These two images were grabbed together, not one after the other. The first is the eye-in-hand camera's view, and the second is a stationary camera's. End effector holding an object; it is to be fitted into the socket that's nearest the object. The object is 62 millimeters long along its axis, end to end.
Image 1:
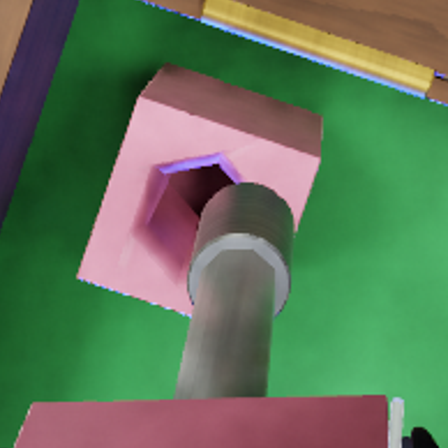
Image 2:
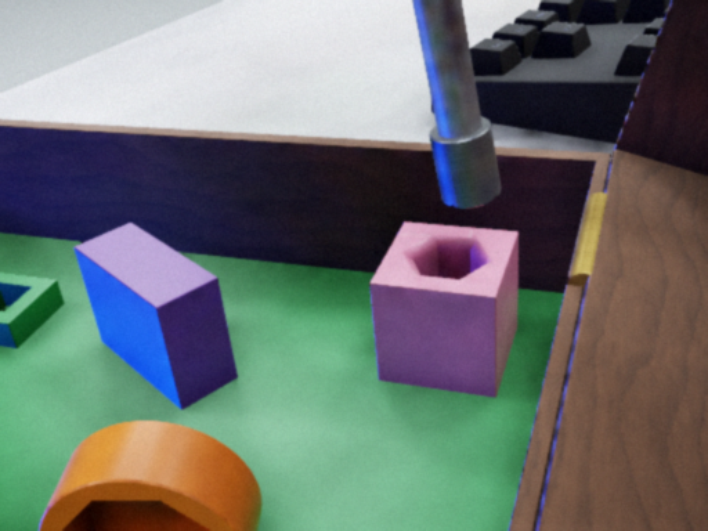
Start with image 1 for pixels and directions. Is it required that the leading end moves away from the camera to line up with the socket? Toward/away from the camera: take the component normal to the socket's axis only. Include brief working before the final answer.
Image 1: leading end at [247, 226], socket at [198, 218]
Image 2: leading end at [471, 194], socket at [446, 256]
Let g be the gap along the axis, d the offset away from image 1's camera, and s the offset to the right in image 1
s ≈ 6.2 mm
In image 1 it looks -1.1 mm out along the axis: 0.31 g + 0.95 d - 0.05 s = -1.1
In image 2 it looks 11.7 mm out along the axis: 0.85 g + 0.11 d - 0.51 s = 11.7
Solving: g = 18.4 mm, d = -6.8 mm
So: yes

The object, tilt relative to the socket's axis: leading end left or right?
left

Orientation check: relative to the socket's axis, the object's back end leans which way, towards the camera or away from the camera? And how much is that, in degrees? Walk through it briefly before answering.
Leading end at [247, 226]
30 mm back along its center line: [225, 366]
If it were straight, that would be at [225, 324]
The difference has a component of 41.4 px away from the camera
At about 10.41 px/mm, that's 41.4 / 10.41 = 4.0 mm
Its back end leans asin(4.0 / 30) = 8° that way, so its leading end points towards the camera
So: away, 8 deg

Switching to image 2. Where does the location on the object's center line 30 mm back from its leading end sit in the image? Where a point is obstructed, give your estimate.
[444, 44]

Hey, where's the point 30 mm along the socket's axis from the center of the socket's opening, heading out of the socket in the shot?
[441, 123]

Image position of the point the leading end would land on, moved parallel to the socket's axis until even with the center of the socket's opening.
[473, 274]

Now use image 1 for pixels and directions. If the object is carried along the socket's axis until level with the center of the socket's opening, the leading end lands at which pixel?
[257, 183]
